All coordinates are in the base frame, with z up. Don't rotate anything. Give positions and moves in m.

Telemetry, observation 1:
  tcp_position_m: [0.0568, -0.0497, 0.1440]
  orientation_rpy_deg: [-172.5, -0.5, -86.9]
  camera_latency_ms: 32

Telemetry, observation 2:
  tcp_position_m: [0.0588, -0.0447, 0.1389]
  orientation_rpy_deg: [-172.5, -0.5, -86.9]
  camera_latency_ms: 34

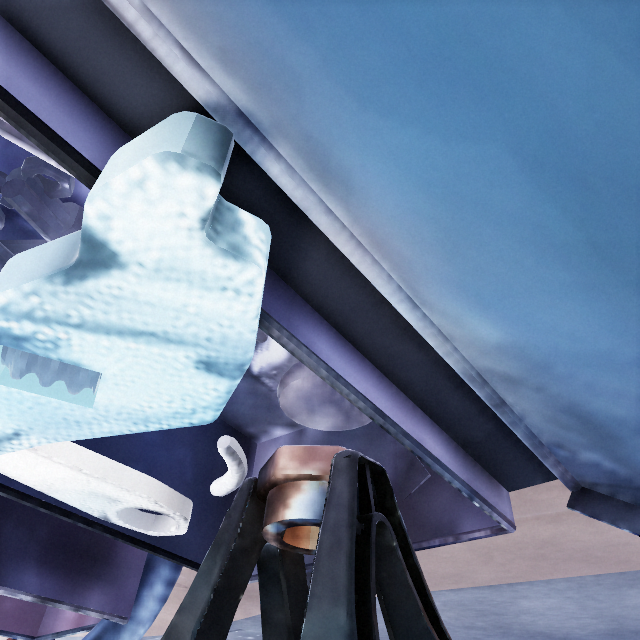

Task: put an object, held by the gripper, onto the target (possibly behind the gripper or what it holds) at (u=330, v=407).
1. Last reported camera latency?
34 ms
